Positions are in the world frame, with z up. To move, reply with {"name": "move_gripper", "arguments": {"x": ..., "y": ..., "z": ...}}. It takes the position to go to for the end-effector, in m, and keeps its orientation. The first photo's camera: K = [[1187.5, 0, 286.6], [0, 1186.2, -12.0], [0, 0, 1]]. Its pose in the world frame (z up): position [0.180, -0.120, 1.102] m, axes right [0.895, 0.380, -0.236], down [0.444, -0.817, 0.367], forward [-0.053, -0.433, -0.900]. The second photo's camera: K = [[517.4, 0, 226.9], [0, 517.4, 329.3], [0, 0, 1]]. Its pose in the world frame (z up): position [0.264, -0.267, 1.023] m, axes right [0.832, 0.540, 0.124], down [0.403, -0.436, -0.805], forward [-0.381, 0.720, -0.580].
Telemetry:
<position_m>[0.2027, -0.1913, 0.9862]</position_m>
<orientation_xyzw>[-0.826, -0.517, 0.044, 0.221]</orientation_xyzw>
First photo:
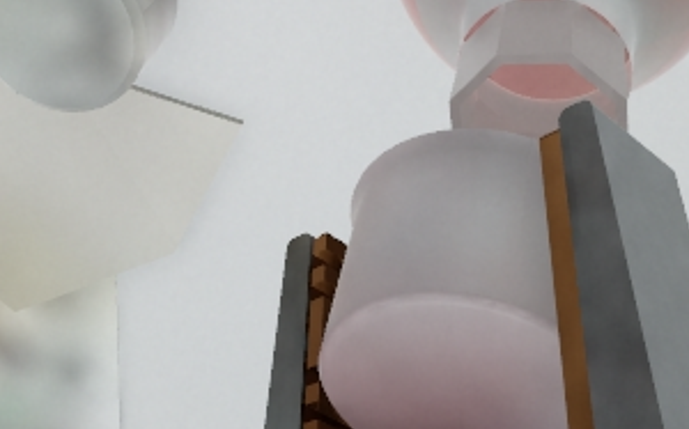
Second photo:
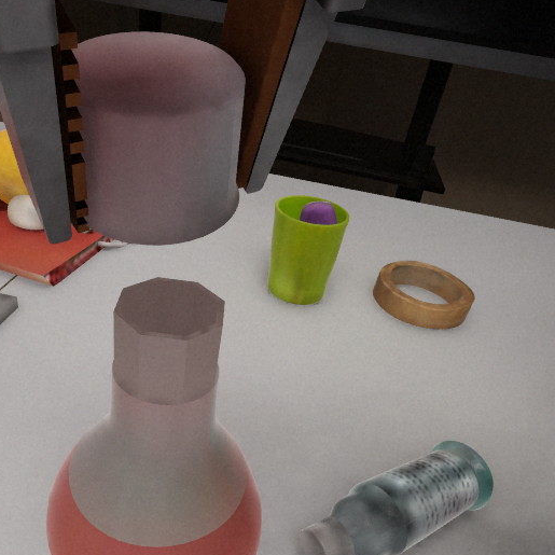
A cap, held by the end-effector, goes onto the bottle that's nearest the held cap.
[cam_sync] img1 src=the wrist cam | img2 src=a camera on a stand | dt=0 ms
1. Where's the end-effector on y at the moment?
-0.1913 m
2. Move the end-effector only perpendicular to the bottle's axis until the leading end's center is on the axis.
{"name": "move_gripper", "arguments": {"x": 0.2068, "y": -0.1894, "z": 0.9862}}
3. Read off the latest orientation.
[-0.826, -0.517, 0.044, 0.221]
